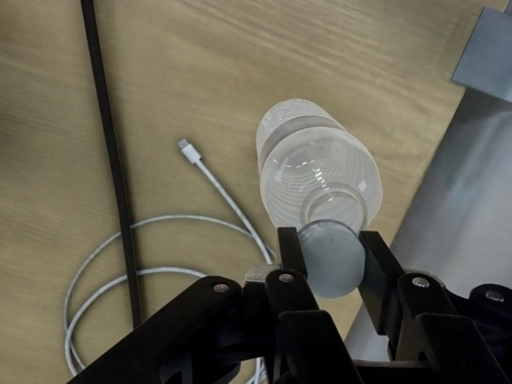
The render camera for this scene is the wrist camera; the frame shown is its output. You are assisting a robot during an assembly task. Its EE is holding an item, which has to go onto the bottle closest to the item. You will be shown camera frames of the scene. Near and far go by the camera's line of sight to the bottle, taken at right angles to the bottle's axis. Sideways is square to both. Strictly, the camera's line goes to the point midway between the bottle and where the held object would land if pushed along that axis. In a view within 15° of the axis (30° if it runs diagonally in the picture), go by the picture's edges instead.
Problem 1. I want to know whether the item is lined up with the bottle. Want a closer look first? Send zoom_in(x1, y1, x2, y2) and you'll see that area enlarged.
zoom_in(220, 150, 390, 320)
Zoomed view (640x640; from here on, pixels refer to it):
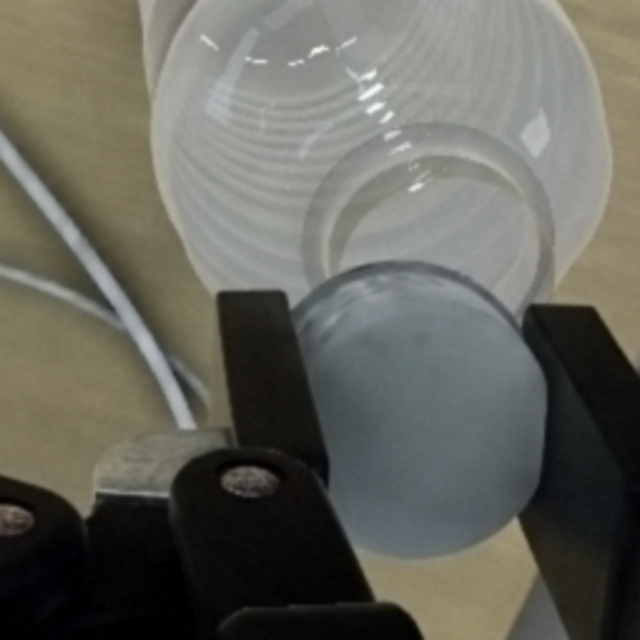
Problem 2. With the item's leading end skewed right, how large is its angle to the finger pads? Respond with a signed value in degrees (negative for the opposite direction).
-1
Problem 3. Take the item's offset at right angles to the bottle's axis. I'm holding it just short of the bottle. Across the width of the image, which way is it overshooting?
To the left.
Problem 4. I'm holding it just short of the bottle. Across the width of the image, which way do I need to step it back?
To the right.
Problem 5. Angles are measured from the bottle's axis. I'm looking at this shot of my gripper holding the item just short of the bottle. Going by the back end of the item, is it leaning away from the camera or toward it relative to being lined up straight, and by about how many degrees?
Toward the camera, 9°
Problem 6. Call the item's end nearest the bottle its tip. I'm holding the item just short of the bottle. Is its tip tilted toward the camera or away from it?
Away from the camera.
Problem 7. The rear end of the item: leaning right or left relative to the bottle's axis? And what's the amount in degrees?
Right, 4 degrees
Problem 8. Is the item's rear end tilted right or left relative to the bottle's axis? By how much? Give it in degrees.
Right, 4 degrees
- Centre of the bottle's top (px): (433, 255)
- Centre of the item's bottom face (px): (396, 396)
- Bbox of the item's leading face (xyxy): [258, 260, 534, 528]
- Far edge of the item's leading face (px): (451, 516)
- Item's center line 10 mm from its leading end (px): (415, 426)
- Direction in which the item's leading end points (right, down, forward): [-0.02, -0.15, 0.99]
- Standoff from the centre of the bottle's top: 28.7 mm
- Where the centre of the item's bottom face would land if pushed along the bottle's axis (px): (355, 285)
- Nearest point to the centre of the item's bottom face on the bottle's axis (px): (486, 362)
